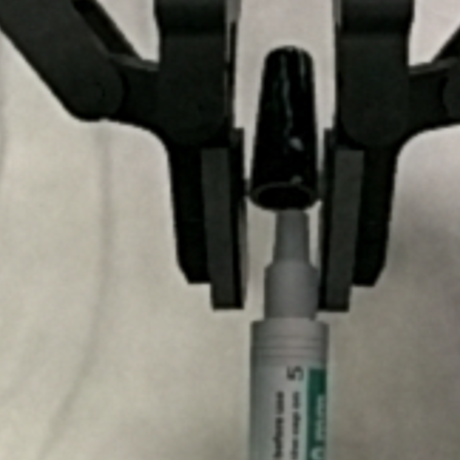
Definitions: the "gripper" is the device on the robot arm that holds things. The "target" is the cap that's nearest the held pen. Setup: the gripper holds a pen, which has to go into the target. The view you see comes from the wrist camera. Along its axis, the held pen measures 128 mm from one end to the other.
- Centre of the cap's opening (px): [283, 197]
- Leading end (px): [293, 186]
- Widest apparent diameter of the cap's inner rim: 51 px
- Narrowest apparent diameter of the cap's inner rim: 23 px
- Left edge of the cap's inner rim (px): [257, 197]
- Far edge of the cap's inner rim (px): [283, 209]
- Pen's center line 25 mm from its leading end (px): [290, 294]
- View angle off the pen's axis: 70°
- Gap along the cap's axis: 1 mm
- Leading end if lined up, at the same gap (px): [283, 201]
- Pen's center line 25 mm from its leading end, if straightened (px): [290, 289]
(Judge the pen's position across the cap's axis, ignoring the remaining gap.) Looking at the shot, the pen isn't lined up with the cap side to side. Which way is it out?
Right
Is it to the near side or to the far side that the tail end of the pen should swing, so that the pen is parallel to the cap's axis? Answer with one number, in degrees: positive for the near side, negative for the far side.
+9
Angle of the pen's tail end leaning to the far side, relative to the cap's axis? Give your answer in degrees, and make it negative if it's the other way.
+9
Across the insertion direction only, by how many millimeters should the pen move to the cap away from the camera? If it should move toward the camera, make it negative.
+8 mm
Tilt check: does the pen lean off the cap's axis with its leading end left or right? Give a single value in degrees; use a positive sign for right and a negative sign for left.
0
